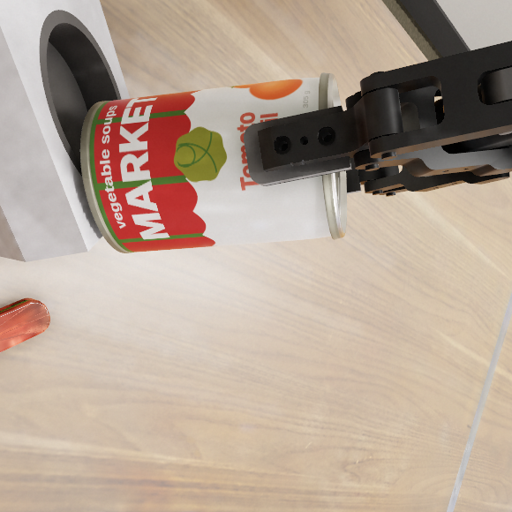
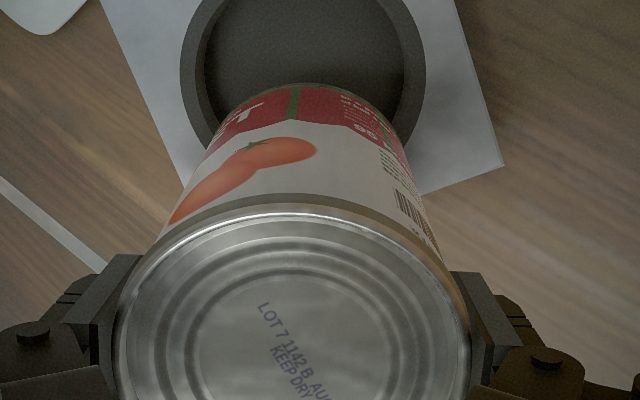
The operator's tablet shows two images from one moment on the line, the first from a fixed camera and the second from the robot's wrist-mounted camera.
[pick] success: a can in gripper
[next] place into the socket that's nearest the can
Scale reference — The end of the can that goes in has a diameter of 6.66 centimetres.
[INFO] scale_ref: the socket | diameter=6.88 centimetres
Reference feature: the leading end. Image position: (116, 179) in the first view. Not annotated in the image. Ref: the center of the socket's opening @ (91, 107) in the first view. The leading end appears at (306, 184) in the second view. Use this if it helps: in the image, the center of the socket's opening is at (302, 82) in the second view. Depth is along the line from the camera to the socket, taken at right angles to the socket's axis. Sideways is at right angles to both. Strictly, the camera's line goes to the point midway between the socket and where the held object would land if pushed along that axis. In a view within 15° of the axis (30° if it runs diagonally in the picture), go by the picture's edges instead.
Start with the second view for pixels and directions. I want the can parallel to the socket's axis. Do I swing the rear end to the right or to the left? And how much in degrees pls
0 deg
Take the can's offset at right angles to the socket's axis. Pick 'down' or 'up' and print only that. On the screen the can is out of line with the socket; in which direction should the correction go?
up
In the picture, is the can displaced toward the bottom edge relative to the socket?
Yes
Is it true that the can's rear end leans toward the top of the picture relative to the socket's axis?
No
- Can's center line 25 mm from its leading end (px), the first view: (168, 174)
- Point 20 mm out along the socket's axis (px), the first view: (132, 98)
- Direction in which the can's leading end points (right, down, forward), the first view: [-0.98, 0.04, 0.18]
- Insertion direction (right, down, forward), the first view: [-0.97, 0.13, 0.19]
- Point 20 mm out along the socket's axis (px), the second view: (300, 90)
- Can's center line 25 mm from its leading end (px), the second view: (304, 214)
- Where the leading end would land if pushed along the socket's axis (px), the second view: (306, 180)
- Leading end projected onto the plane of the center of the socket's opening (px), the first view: (106, 181)
